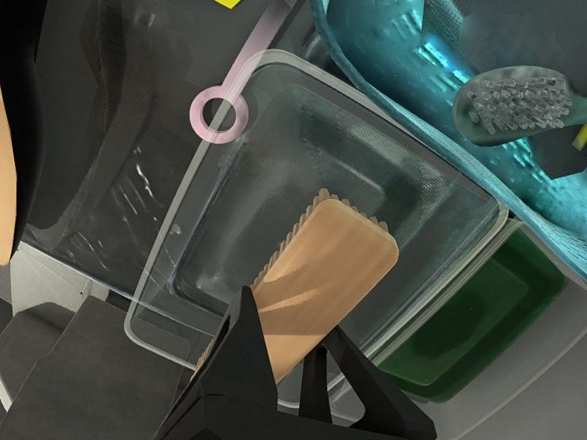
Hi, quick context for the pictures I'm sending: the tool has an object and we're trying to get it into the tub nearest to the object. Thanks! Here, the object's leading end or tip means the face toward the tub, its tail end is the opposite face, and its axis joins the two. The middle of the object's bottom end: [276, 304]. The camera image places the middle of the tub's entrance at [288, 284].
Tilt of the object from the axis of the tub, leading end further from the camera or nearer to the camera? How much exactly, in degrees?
Further, 1.1 degrees
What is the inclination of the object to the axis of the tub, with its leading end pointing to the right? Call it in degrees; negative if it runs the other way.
0.7
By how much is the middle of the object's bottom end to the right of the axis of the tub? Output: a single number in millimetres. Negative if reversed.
-5
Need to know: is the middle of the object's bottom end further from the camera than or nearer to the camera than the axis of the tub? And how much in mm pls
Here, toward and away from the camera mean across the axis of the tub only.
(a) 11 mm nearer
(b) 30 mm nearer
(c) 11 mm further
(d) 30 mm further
c
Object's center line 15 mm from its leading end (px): [273, 324]
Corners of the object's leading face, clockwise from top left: [325, 182], [388, 223], [246, 381], [198, 359]
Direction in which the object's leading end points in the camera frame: [0.05, -0.55, 0.83]
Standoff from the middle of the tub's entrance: 3 mm
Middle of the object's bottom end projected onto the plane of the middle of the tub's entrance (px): [277, 300]
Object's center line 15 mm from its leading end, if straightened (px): [274, 325]
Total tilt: 1.3 degrees
